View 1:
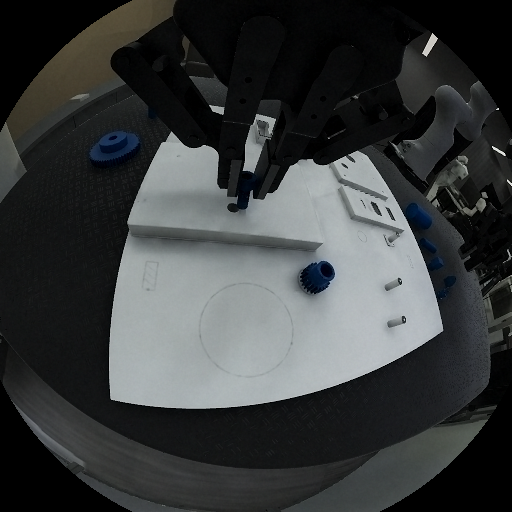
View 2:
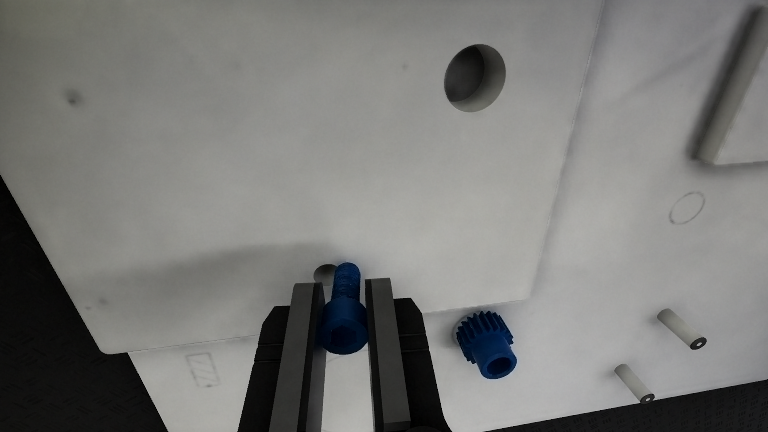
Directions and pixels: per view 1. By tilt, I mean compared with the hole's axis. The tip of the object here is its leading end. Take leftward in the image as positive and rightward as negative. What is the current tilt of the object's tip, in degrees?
-7°
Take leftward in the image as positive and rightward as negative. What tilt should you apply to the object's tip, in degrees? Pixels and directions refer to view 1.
7°
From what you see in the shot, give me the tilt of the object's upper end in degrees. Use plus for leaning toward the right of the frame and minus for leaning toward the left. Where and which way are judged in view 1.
-7°
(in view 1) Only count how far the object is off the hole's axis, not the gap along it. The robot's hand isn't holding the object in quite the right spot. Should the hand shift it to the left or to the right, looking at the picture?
It should shift it to the left.
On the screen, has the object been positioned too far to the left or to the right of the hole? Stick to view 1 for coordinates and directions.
It has been positioned too far to the right.
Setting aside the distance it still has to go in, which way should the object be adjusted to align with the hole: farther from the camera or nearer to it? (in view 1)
Nearer
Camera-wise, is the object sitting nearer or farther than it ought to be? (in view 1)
farther
